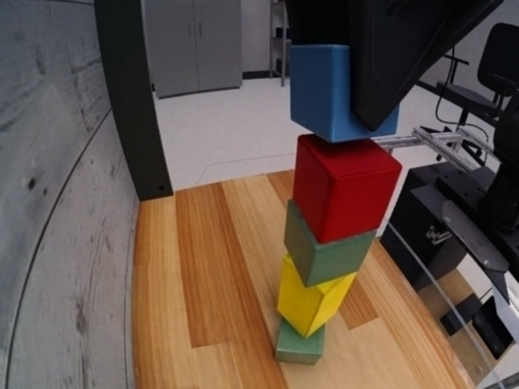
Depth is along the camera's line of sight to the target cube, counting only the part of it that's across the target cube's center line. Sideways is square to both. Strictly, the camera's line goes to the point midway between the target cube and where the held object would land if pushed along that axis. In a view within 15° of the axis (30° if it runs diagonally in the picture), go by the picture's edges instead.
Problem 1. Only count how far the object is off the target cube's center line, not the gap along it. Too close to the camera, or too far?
Too far.
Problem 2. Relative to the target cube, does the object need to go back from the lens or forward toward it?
Forward toward the lens, 8 mm.
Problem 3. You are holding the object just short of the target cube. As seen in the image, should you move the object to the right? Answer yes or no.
Yes
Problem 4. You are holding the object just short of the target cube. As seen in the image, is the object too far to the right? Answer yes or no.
No
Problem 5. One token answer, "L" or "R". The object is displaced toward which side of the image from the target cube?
L
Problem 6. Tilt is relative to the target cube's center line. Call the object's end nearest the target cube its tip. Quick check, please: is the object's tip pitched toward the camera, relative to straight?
Yes
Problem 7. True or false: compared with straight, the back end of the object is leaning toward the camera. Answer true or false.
false
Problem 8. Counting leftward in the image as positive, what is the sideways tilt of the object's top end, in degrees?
5°
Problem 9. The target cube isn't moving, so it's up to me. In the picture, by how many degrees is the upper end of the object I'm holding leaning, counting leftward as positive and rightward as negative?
5°
